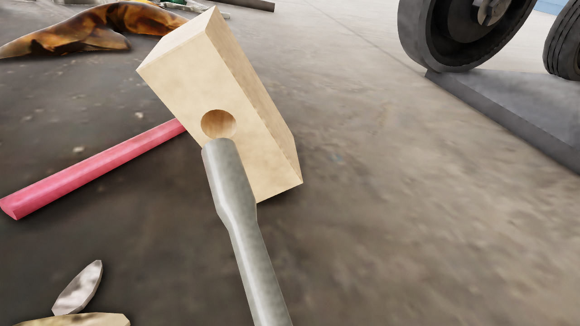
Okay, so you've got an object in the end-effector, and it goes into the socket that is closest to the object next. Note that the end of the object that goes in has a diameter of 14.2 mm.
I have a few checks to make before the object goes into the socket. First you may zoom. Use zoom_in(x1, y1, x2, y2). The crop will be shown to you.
zoom_in(80, 60, 330, 310)
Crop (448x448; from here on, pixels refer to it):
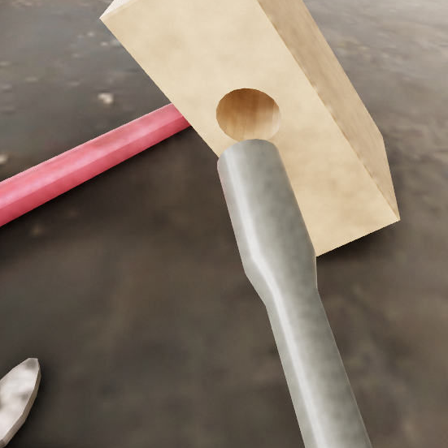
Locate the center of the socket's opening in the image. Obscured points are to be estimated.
(248, 116)
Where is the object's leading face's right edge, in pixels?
(279, 158)
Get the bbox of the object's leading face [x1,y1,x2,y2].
[217, 138, 279, 182]
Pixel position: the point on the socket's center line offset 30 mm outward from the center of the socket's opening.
(238, 186)
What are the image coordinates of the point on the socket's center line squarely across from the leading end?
(241, 168)
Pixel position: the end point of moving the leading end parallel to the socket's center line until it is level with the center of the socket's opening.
(256, 110)
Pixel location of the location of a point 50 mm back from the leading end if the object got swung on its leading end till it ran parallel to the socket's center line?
(224, 344)
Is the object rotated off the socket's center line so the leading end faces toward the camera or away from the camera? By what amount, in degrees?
toward, 11°
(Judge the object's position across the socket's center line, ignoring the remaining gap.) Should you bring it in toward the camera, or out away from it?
Out away from it
